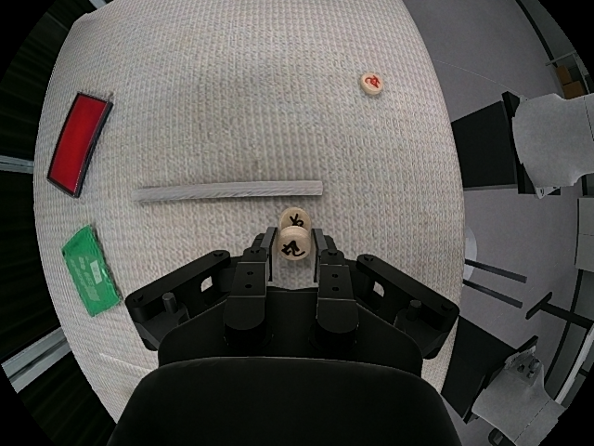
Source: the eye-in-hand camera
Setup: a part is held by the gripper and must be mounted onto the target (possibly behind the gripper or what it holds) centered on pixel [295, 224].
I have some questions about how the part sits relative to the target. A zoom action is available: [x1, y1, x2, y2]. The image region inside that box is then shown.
[230, 190, 330, 290]
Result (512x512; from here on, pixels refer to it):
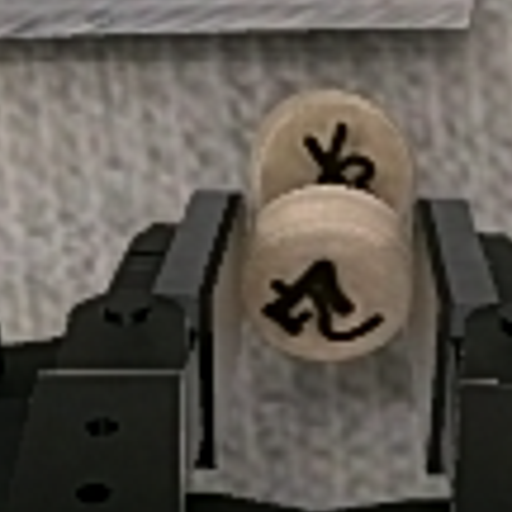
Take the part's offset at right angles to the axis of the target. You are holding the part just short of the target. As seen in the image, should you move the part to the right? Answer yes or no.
Yes
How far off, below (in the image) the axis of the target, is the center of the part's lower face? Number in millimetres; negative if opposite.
9.8
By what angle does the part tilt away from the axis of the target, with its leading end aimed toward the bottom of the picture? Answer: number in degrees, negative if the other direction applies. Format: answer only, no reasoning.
-28
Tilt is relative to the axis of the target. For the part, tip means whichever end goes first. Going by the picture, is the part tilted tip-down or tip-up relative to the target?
tip-up
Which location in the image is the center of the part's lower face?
[328, 250]
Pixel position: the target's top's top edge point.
[335, 98]
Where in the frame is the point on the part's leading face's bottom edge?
[328, 315]
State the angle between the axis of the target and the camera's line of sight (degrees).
6°
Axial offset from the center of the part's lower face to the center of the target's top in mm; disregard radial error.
Hard to tell from nearly end-on: roughly 2 to 20 mm. A side view would help.
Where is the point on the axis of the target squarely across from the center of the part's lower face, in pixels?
[340, 182]
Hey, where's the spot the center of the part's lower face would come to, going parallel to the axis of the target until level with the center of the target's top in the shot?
[323, 242]
